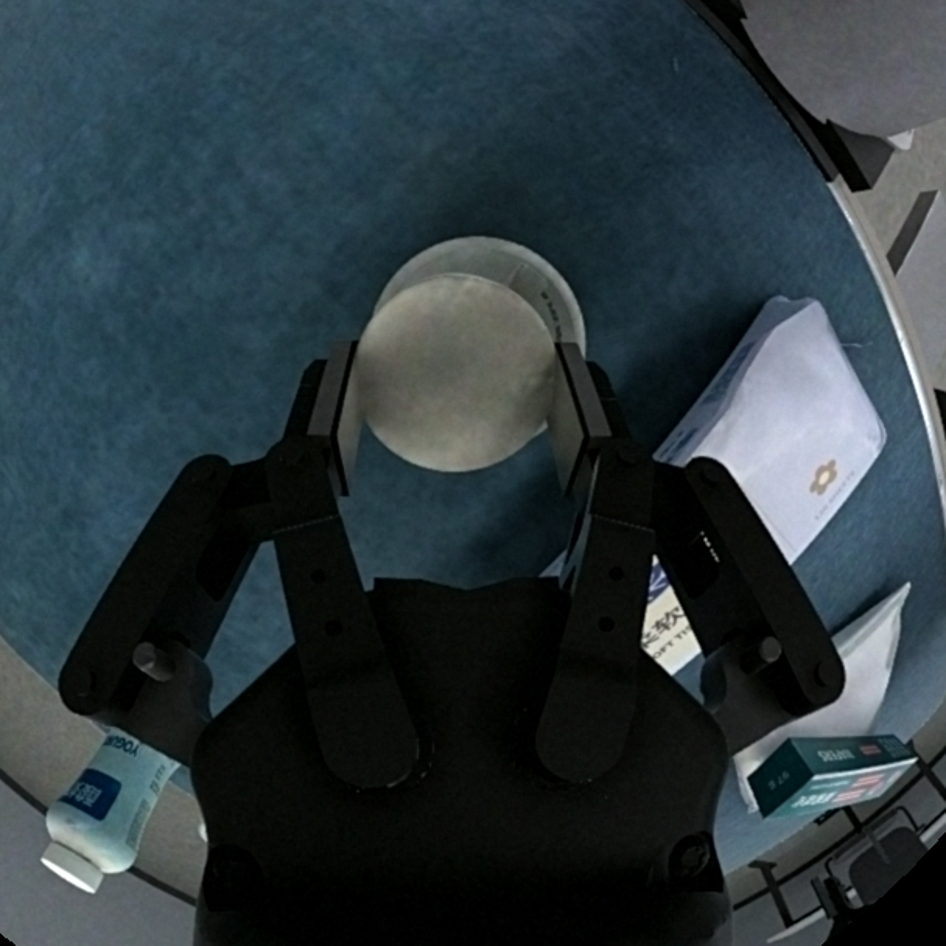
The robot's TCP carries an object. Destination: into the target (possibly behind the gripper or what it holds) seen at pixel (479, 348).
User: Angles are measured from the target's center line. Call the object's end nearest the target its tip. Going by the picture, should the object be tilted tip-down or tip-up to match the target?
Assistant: tip-down
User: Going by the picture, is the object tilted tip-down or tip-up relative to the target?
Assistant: tip-up
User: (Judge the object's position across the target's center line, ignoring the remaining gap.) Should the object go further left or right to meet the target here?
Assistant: right
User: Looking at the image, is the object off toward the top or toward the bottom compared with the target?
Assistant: It's off toward the bottom of the image.
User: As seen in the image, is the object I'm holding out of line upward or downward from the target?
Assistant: downward
